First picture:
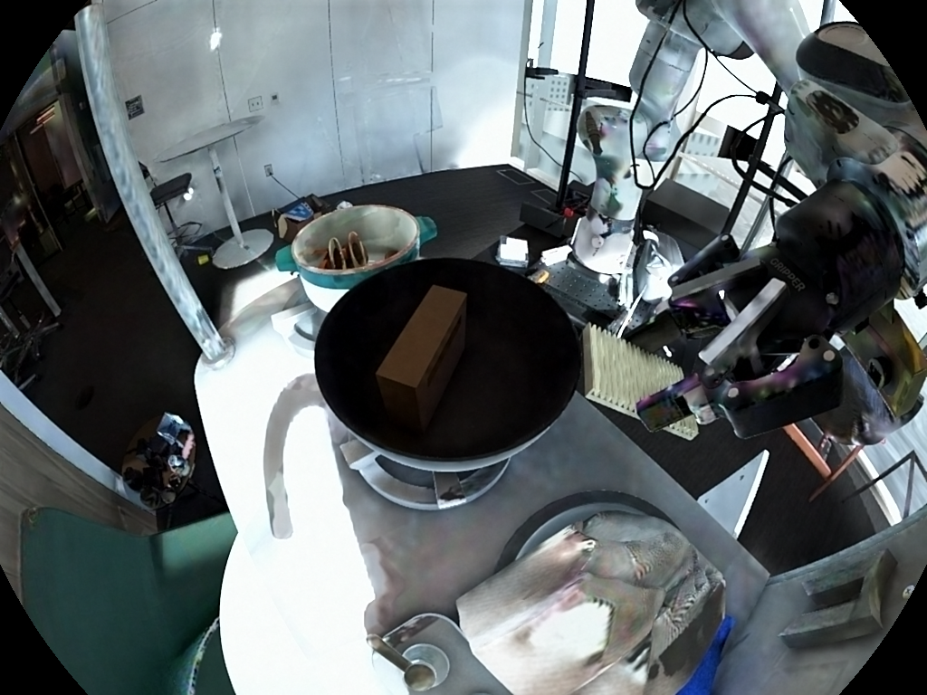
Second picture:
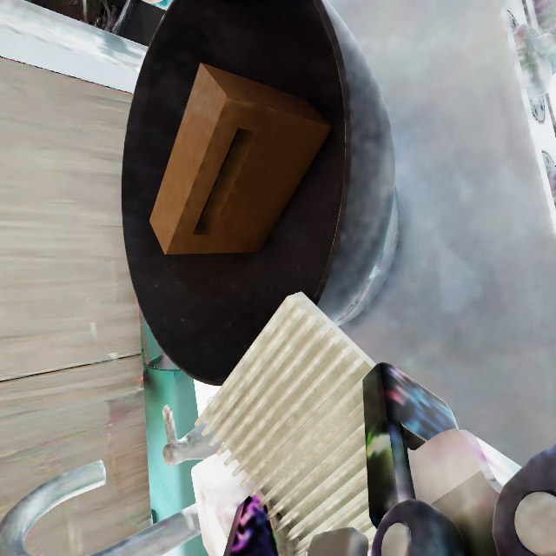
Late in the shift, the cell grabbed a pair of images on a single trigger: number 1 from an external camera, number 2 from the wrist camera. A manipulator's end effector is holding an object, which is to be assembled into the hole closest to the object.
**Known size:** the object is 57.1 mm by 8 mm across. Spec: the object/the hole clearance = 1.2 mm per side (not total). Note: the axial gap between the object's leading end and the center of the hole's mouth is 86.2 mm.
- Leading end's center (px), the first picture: (587, 355)
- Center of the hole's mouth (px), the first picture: (445, 349)
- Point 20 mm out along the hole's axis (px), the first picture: (474, 357)
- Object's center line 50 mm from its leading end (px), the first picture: (654, 386)
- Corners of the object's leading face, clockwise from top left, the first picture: (588, 321), (593, 387), (585, 397), (582, 330)
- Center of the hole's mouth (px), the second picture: (222, 188)
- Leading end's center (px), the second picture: (242, 363)
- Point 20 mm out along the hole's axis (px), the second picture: (240, 216)
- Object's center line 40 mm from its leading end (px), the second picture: (341, 476)
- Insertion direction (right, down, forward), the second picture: [-0.47, -0.74, 0.47]
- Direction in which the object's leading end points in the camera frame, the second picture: [-0.67, -0.66, 0.34]
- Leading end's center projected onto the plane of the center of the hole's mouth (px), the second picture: (152, 182)
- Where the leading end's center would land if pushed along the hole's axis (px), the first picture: (444, 314)
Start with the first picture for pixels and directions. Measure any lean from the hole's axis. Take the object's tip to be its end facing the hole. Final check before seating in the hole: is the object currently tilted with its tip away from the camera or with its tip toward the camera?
It is tilted with its tip 13° toward the camera.
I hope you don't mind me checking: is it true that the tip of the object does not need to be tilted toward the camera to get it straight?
Yes
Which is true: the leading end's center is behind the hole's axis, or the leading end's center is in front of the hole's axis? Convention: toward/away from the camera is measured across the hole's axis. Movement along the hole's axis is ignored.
In front
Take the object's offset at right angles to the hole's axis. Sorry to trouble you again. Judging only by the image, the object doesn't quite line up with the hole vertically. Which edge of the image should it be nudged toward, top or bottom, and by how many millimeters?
Bottom, 20.4 mm
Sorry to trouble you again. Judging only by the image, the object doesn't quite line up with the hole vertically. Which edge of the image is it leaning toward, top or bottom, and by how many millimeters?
Top, 20.4 mm
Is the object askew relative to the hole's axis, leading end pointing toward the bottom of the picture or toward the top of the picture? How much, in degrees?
Up, 6 degrees
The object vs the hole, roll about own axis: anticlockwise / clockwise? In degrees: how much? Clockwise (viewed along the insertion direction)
Clockwise, 10 degrees
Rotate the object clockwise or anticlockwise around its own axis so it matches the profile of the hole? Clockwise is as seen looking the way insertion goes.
Anticlockwise
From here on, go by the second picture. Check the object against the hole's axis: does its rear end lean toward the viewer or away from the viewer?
Away
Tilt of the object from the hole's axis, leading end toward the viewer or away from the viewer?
Toward
